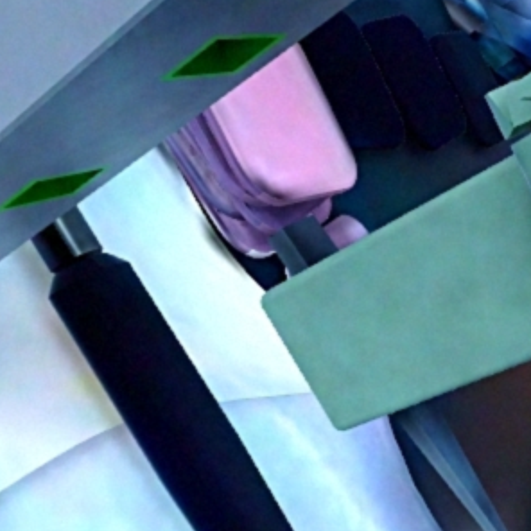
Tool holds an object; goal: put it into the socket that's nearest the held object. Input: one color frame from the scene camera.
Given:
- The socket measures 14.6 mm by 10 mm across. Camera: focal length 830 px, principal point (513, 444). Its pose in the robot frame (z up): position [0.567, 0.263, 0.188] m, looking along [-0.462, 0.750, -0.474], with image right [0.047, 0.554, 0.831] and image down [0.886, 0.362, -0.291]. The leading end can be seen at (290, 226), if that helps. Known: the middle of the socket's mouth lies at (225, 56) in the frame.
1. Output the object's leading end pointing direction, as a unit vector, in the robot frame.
[-0.64, -0.76, -0.10]
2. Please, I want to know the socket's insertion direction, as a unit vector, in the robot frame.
[-0.66, -0.75, 0.00]
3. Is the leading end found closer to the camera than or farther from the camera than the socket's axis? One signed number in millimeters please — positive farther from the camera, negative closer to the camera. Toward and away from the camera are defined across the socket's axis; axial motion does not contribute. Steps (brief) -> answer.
Leading end at (290, 226), socket at (225, 56)
Gap along the axis ≈ 24.5 mm
Pushed straight in, it lands at (204, 73)
Its miss has a component of 5.7 px farther from the camera
Scale that way ≈ 1.97 px/mm
Offset = 5.7 / 1.97 = 2.9 mm
Answer: 2.9
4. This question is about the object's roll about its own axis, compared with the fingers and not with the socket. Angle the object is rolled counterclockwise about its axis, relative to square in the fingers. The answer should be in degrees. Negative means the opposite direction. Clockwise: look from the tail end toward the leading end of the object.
6
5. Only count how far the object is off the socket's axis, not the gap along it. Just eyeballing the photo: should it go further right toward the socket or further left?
It should go further right.
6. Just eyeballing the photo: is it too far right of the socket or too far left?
It's too far left.
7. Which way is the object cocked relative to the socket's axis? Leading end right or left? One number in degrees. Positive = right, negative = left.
-5
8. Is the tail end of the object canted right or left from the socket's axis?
right
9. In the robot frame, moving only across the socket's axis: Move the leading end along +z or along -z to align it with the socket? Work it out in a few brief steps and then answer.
Move right ≈ 3.9 mm, along [-0.43, 0.37, 0.82]
Move farther from the camera ≈ -2.9 mm, along [-0.62, 0.54, -0.57]
z: 3.9 × 0.82 + -2.9 × -0.57 = 4.9 mm
Answer: +z
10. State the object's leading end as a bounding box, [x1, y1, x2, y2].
[267, 213, 313, 239]
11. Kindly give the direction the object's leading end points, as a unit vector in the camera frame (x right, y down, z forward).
[-0.53, -0.81, -0.23]
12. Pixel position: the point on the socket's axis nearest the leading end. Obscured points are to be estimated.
(312, 213)
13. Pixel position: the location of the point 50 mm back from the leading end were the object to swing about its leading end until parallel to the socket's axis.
(442, 496)
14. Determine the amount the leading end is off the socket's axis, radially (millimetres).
4.8 mm
